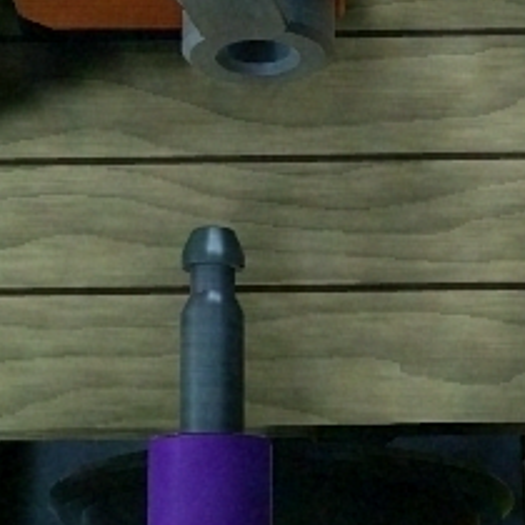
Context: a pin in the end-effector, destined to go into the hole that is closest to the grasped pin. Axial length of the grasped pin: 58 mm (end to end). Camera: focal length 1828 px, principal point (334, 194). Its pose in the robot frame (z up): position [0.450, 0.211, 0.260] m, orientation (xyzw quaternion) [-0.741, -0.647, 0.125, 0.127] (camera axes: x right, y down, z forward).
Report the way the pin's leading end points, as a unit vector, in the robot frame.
[-0.99, 0.12, 0.12]
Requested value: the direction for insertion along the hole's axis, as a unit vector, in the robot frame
[-0.99, 0.12, 0.02]
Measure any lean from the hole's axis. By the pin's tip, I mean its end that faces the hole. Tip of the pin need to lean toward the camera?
No
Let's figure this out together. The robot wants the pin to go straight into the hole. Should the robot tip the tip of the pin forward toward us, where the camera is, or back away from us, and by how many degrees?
Back away from us, 6 degrees.
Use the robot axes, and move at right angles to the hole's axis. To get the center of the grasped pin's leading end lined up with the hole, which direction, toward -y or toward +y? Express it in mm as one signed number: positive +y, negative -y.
4.1
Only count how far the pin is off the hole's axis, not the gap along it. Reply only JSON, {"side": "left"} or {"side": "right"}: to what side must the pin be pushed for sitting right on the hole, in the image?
{"side": "right"}
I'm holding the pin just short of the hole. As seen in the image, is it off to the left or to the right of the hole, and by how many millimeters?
To the left, 4.1 mm
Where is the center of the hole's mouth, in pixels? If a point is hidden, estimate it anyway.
(257, 57)
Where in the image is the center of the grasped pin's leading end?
(213, 230)
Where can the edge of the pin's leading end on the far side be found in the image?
(213, 236)
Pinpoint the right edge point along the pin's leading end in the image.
(240, 230)
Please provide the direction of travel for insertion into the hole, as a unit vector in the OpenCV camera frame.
[-0.01, -0.94, 0.34]
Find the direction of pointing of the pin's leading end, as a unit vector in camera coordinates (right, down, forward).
[-0.01, -0.97, 0.24]
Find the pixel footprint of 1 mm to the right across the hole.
10.2
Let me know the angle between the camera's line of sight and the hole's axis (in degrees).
66 deg
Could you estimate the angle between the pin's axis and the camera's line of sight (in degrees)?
77 deg
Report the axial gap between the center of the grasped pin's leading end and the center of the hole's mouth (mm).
18.1 mm
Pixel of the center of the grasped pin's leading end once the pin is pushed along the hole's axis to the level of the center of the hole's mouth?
(215, 55)
